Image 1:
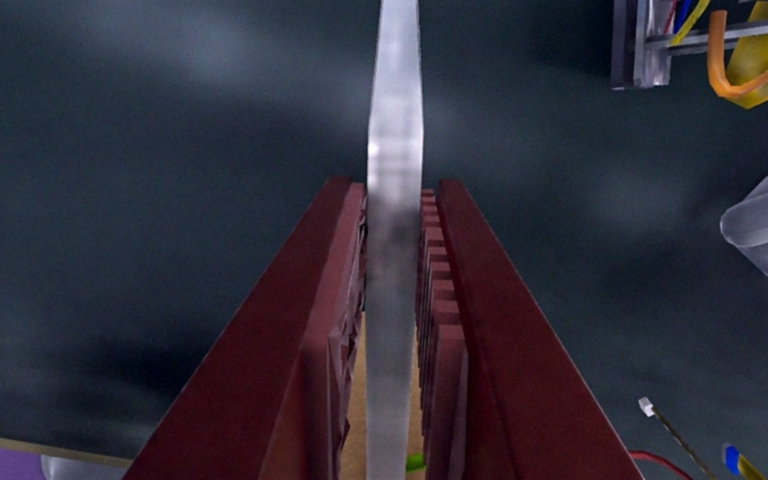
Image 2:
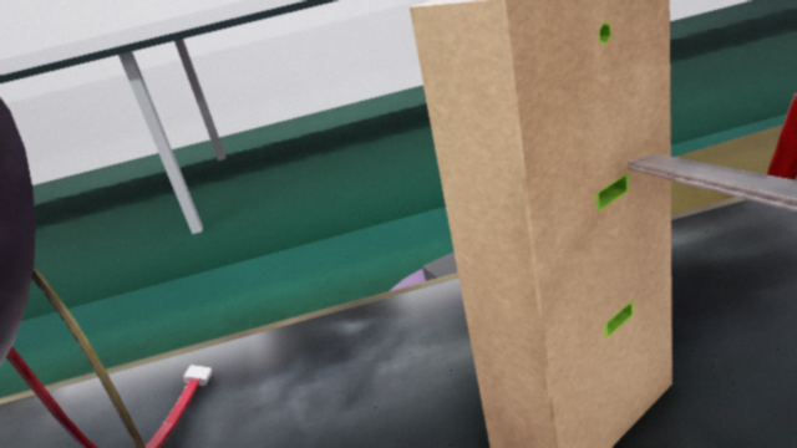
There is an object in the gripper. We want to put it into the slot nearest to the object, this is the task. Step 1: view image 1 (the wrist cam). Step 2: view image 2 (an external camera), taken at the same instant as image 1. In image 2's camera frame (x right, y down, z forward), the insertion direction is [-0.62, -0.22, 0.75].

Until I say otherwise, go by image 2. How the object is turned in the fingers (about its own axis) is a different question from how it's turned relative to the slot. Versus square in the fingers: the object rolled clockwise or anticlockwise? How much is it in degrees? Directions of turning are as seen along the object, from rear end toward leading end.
1° clockwise

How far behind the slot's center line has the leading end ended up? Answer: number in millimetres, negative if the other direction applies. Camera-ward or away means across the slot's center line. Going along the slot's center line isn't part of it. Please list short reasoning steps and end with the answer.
Image 2: leading end at [641, 161], slot at [613, 191]
Image 1: leading end at [385, 478], slot at [402, 465]
Let g be the gap along the axis, d the offset away from image 2's camera, and s the offset downward in image 2
s ≈ -7.3 mm
In image 2 it looks 4.0 mm out along the axis: 0.86 g + 0.5 d + 0.02 s = 4.0
In image 1 it looks -4.3 mm across the axis (right is positive): -0.87 d + 0.48 s = -4.3
Solving: g = 4.3 mm, d = 0.9 mm
Answer: 0.9

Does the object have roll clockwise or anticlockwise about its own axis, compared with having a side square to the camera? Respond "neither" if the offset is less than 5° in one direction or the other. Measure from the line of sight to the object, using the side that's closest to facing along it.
Anticlockwise

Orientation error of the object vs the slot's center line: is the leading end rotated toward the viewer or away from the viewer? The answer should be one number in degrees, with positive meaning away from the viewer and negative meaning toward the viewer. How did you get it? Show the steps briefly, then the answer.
If it were straight, the object would be seen about 61° from end-on
It's seen about 51° from end-on
Its rear end leans 61 - 51 = 10° toward the viewer, so its leading end points away from the viewer
Answer: 10

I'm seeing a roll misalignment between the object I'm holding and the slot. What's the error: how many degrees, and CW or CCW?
9° CW

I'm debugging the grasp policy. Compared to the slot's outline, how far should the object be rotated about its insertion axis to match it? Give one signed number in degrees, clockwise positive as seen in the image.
-9°

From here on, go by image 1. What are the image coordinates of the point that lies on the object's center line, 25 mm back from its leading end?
[389, 389]

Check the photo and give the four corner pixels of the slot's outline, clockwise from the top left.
[381, 462], [422, 454], [425, 467], [382, 476]

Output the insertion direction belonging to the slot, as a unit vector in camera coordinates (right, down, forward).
[0.16, 0.90, 0.40]

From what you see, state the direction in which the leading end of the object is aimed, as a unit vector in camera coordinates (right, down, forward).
[-0.03, 0.91, 0.41]

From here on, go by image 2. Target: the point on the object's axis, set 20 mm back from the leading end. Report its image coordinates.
[731, 181]

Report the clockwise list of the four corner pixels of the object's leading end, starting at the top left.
[627, 160], [655, 153], [655, 162], [626, 170]

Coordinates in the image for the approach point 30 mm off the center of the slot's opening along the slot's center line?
[764, 221]

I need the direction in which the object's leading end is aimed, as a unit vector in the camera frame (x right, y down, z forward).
[-0.47, -0.27, 0.84]

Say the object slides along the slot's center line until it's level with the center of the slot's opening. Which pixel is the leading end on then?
[622, 158]

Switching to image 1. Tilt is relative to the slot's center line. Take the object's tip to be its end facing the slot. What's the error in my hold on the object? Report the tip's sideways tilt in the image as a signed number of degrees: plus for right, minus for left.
-11°

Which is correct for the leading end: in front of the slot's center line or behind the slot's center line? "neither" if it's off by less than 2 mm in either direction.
In front
